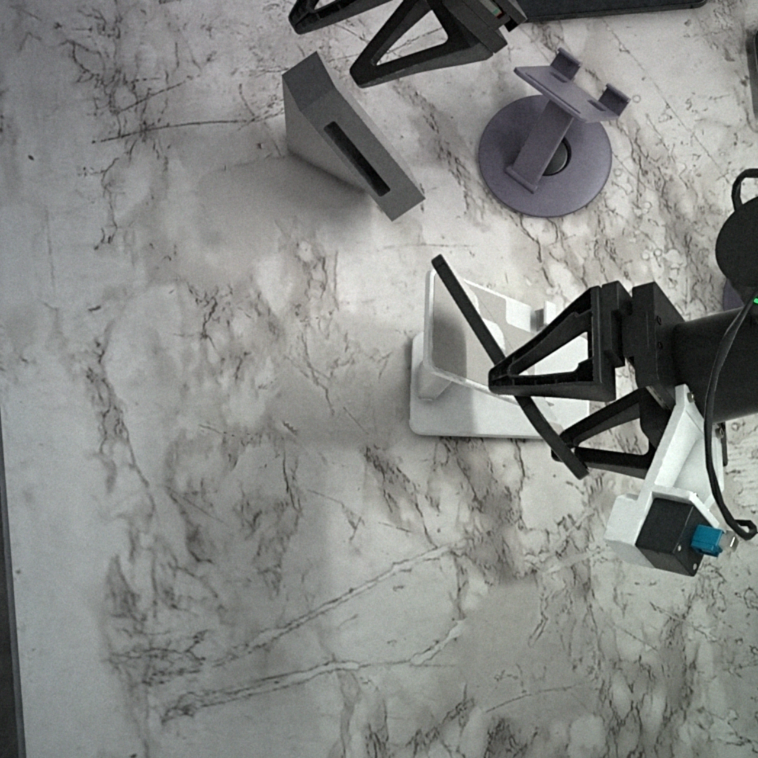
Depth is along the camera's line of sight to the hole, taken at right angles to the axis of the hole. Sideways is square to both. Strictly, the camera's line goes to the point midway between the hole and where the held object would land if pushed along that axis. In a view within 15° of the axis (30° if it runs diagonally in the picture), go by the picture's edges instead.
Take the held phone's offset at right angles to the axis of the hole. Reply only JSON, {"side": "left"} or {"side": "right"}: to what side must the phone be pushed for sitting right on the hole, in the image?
{"side": "left"}
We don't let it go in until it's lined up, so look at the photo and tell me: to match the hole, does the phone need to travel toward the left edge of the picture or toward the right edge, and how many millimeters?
Toward the left edge, 18.6 mm
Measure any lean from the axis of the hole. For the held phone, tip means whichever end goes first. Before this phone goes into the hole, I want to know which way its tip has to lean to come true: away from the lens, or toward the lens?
Away from the lens
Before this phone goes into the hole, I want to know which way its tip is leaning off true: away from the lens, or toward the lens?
Toward the lens
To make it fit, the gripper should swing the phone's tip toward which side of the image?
Right
